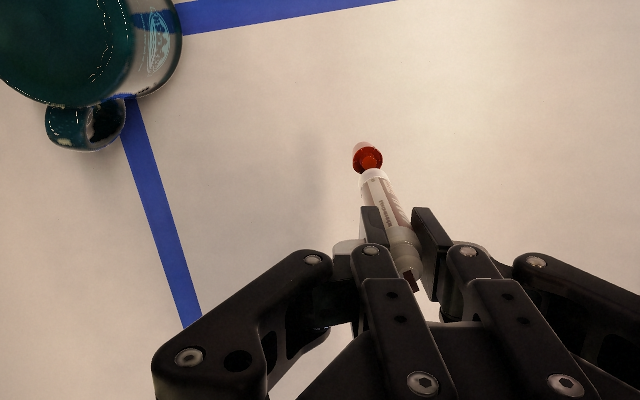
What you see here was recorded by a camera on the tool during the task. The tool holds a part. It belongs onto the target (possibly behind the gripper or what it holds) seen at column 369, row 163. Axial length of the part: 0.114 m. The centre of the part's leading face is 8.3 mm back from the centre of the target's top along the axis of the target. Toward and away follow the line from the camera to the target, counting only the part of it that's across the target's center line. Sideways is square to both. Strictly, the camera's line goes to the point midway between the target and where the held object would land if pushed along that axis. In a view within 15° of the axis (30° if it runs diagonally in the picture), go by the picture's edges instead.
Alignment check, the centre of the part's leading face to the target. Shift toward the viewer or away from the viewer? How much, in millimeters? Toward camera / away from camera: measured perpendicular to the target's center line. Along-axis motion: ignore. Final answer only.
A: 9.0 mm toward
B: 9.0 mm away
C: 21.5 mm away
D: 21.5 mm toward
A
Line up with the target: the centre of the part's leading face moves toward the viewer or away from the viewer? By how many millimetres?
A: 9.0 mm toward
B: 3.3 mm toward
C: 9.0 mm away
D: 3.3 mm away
A
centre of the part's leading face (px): [373, 182]
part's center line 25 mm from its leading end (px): [378, 197]
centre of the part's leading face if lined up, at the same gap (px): [371, 167]
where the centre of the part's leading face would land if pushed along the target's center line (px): [371, 178]
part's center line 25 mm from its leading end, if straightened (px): [380, 196]
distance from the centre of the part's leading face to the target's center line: 9.4 mm
